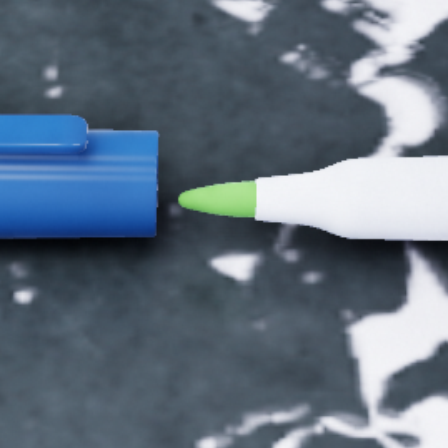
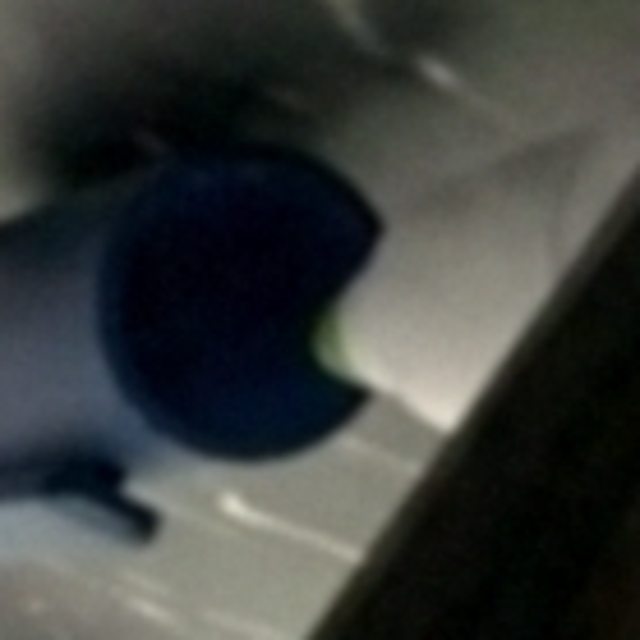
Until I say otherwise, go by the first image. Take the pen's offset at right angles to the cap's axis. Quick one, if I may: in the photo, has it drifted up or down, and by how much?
Down, 2 mm

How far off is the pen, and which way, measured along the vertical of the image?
2 mm toward the bottom

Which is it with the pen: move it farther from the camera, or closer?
Move it farther from the camera, 2 mm.

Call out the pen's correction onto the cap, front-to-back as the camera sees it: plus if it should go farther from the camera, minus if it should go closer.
+2 mm
